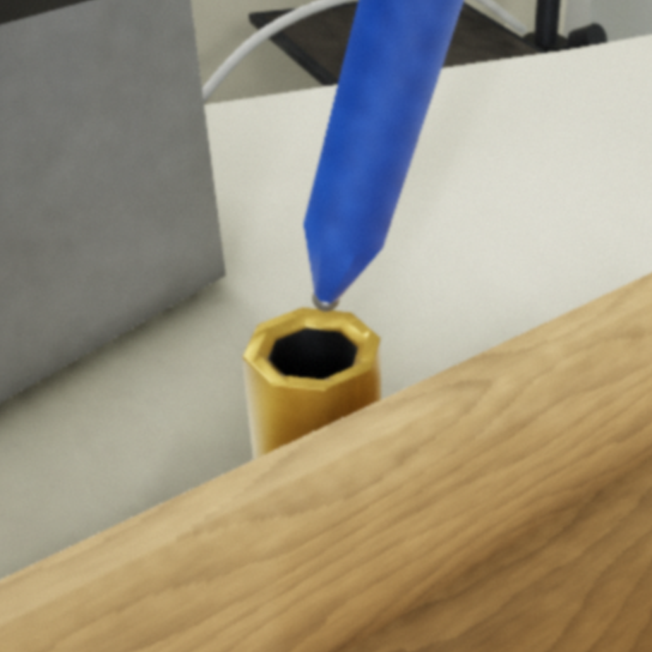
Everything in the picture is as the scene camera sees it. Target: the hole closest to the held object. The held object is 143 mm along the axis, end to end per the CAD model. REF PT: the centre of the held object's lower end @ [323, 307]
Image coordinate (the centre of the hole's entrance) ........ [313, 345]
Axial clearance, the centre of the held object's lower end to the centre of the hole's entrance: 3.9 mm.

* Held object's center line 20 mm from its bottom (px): [355, 195]
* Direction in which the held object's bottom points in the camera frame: [-0.37, 0.66, 0.65]
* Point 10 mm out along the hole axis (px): [309, 285]
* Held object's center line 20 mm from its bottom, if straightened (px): [316, 177]
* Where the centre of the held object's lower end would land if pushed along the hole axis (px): [324, 330]

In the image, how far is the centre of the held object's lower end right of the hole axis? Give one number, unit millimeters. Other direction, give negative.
+1.6

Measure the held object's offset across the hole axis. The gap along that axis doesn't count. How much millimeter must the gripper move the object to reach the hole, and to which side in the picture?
1.6 mm to the left

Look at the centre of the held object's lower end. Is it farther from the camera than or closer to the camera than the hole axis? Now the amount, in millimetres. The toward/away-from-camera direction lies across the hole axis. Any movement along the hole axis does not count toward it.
3.3 mm farther

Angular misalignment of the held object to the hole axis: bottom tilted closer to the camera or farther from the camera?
Farther

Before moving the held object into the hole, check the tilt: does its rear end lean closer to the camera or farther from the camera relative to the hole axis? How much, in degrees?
10° closer

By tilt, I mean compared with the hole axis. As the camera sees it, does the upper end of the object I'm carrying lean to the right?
Yes

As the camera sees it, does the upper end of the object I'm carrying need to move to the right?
No
